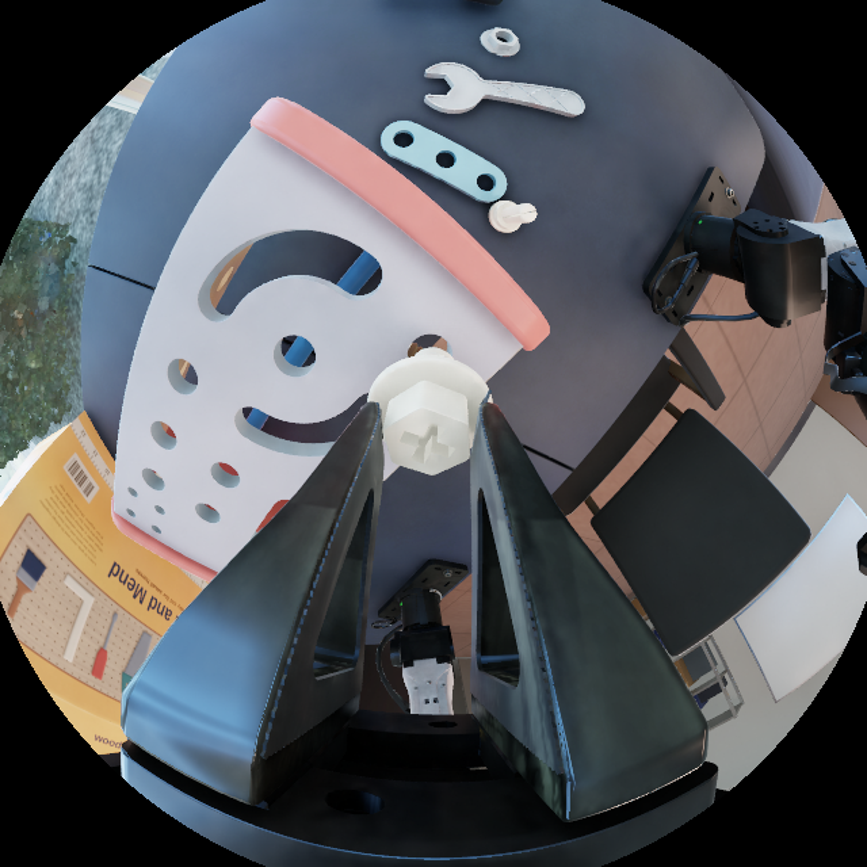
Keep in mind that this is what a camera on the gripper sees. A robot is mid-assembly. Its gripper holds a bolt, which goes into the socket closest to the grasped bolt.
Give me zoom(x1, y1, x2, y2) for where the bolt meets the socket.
zoom(350, 280, 520, 450)
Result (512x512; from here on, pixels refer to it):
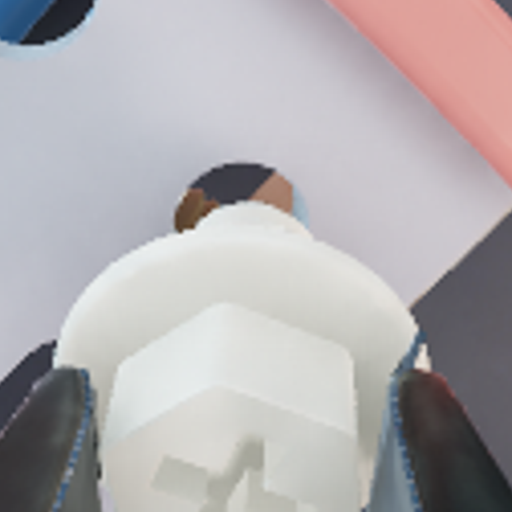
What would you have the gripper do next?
Swing the bolt's back end 11 degrees right and 6 degrees towards the camera, pivoting on its leading end. Then push it straight in.
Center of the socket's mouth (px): [240, 227]
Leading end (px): [248, 250]
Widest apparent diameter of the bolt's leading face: 118 px
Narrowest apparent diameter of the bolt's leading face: 102 px
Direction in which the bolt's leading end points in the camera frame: [0.04, -0.67, 0.74]
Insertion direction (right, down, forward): [-0.13, -0.55, 0.82]
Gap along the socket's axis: 6.3 mm
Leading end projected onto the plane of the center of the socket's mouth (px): [241, 230]
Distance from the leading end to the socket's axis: 0.4 mm
